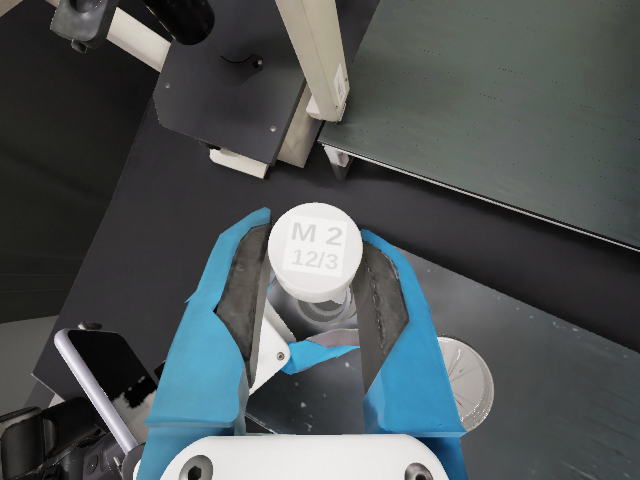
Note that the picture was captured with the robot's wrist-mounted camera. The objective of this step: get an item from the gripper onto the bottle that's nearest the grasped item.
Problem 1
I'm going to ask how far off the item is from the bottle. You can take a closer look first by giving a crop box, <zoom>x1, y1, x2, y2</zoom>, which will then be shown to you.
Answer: <zoom>220, 150, 400, 330</zoom>
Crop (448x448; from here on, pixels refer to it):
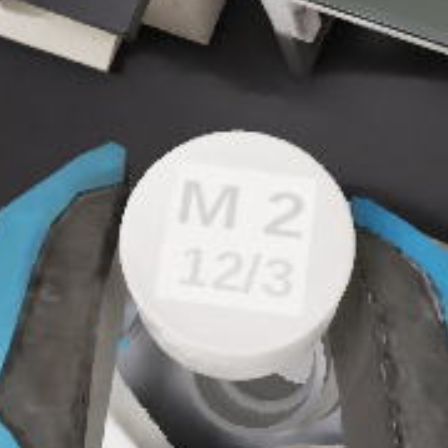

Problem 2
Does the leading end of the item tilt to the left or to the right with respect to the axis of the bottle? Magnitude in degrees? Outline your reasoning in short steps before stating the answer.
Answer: Leading end at [237, 275]
20 mm back along its center line: [237, 248]
If it were straight, that would be at [216, 273]
The difference has a component of 20.2 px to the right
At about 5.59 px/mm, that's 20.2 / 5.59 = 3.6 mm
Its back end leans asin(3.6 / 20) = 10° that way, so its leading end points to the left
Final answer: left, 10°

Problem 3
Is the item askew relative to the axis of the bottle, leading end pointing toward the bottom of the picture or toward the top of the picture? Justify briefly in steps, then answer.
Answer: Leading end at [237, 275]
20 mm back along its center line: [237, 248]
If it were straight, that would be at [216, 273]
The difference has a component of 25.1 px toward the top of the picture
At about 5.7 px/mm, that's 25.1 / 5.7 = 4.4 mm
Its back end leans asin(4.4 / 20) = 13° that way, so its leading end points toward the bottom of the picture
Final answer: down

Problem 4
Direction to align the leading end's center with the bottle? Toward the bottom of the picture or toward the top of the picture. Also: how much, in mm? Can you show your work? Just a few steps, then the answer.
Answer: Leading end at [237, 275], bottle at [253, 363]
Gap along the axis ≈ 32.4 mm
Pushed straight on, it lands at [261, 278]
Its miss has a component of 85.5 px toward the top of the picture
Scale that way ≈ 4.13 px/mm
Offset = 85.5 / 4.13 = 20.7 mm
Final answer: down, 20.7 mm

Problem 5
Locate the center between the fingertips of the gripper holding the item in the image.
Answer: [241, 212]

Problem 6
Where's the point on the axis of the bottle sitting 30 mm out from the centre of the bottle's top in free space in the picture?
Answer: [229, 378]

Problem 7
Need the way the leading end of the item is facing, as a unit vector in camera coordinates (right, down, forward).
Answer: [-0.02, 0.31, 0.95]

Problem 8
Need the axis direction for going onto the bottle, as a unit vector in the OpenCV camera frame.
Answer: [0.17, 0.09, 0.98]

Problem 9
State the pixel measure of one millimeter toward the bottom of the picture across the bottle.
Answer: 4.2

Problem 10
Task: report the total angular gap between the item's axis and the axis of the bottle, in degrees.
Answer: 17°
